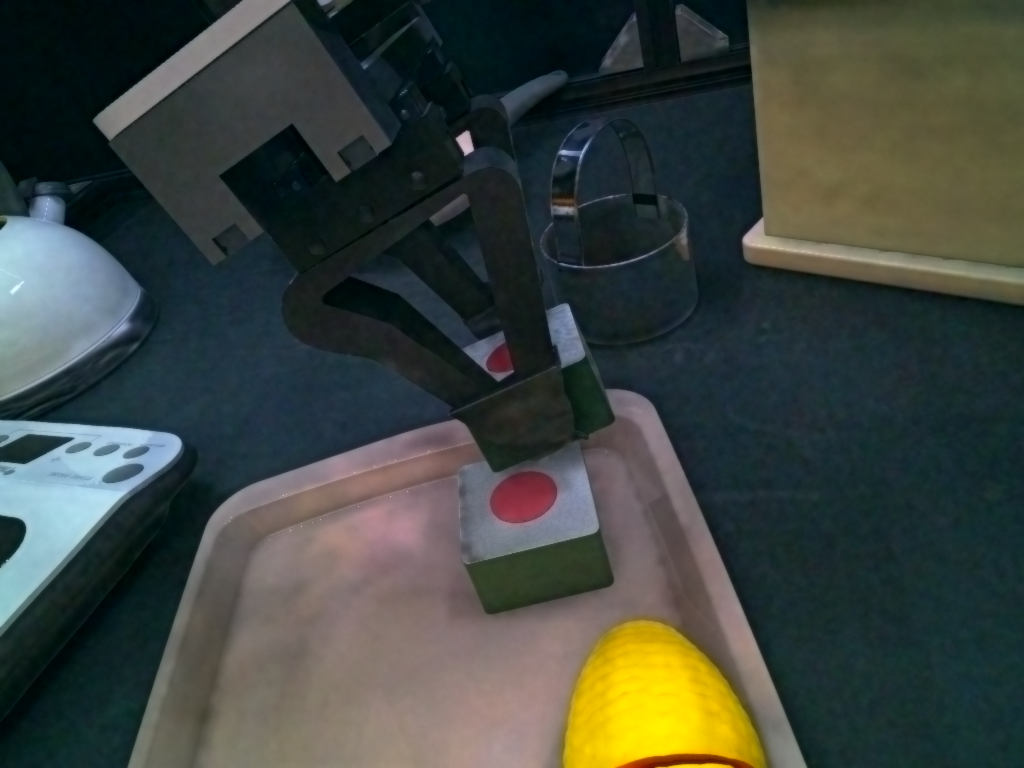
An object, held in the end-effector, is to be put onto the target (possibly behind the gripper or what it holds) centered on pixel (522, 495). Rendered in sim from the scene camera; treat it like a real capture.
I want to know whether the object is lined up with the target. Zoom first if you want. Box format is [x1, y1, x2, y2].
[390, 240, 800, 650]
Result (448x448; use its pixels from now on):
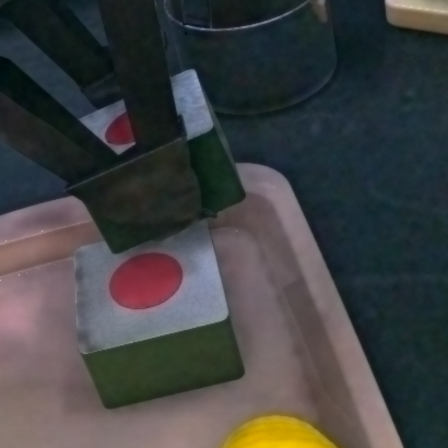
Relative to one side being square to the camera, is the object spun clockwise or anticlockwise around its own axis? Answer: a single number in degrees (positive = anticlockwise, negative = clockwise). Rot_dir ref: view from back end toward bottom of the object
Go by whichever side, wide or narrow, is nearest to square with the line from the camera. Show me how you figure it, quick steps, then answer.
Across its bottom, its midline runs from (110, 218) to (235, 164)
Square to the camera, that would run from (110, 223) to (233, 160)
So it's rolled about 8° clockwise
=> -8
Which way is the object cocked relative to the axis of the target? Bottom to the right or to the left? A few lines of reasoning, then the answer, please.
Bottom at (172, 192)
10 mm back along its center line: (156, 161)
If it were straight, that would be at (163, 162)
The difference has a component of 5.9 px to the left
At about 3.93 px/mm, that's 5.9 / 3.93 = 1.5 mm
Its back end leans asin(1.5 / 10) = 9° that way, so its bottom points to the right
=> Right
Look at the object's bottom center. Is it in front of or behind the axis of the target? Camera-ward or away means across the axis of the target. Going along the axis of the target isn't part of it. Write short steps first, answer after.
Bottom at (172, 192), target at (145, 279)
Gap along the axis ≈ 6.0 mm
Pushed straight on, it lands at (177, 209)
Its miss has a component of 56.5 px away from the viewer
Scale that way ≈ 2.62 px/mm
Offset = 56.5 / 2.62 = 21.6 mm
=> Behind
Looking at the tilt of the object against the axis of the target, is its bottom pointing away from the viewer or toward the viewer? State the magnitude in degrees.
Toward, 9 degrees
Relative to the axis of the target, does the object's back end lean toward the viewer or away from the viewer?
Away
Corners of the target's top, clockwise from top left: (72, 246), (206, 212), (230, 317), (76, 354)
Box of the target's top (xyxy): [72, 212, 230, 354]
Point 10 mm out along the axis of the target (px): (134, 249)
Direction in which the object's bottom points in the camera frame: [0.42, 0.79, 0.44]
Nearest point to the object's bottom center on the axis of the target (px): (139, 261)
